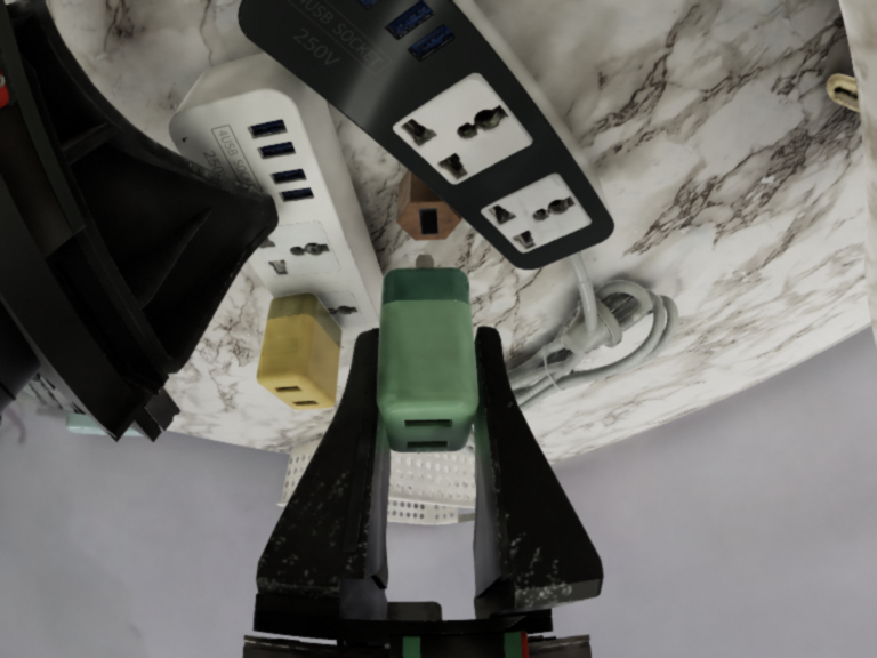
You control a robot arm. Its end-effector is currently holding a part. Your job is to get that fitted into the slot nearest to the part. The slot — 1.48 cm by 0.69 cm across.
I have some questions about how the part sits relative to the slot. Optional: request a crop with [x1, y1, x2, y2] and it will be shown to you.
[260, 90, 570, 400]
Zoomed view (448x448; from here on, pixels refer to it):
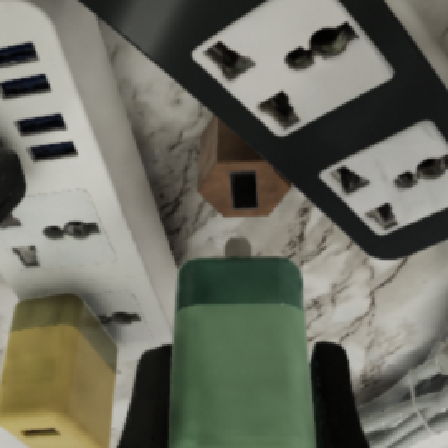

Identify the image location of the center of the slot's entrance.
(244, 190)

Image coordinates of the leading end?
(237, 256)

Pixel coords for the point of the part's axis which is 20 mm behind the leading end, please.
(238, 322)

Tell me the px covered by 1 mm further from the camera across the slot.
2.4

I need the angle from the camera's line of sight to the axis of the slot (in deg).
47°

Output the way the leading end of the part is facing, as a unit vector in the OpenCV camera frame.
[-0.03, -0.84, 0.54]

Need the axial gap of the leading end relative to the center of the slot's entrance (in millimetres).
29.7 mm

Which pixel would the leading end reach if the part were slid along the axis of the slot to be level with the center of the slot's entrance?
(238, 170)

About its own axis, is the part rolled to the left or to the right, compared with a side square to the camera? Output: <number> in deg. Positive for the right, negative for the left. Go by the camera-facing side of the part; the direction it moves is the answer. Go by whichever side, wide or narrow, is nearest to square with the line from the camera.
1

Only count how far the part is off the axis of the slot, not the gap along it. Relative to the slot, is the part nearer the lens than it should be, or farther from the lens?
Nearer

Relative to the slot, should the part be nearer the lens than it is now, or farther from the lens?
Farther

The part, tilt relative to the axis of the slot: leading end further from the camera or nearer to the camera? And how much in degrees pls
Further, 3°

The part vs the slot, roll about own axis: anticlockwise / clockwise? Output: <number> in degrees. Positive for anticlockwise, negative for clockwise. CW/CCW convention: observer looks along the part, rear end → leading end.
-4

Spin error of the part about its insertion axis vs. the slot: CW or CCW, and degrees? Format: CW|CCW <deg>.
CW 4

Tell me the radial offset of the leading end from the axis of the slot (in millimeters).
8.3 mm
